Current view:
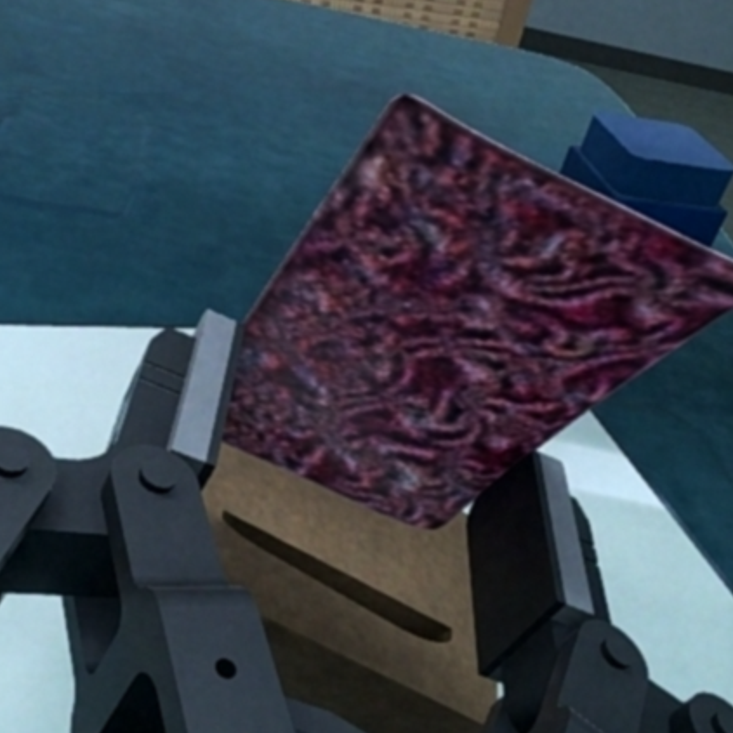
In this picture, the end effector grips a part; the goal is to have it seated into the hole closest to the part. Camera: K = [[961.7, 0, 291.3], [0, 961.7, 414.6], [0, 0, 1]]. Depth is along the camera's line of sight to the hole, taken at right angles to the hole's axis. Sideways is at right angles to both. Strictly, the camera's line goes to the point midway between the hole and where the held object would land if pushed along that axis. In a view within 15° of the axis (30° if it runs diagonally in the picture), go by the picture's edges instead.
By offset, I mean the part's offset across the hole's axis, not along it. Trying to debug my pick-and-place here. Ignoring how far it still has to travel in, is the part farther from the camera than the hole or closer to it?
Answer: Closer
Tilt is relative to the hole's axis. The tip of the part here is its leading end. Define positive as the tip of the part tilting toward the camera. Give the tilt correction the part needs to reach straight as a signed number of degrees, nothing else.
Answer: 13
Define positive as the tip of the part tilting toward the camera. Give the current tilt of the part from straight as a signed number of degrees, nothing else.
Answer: -13
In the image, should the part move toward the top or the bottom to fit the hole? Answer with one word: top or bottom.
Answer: bottom
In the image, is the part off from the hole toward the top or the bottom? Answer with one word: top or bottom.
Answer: top
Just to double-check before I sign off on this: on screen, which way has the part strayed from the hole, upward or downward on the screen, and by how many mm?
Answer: Upward, 20.3 mm
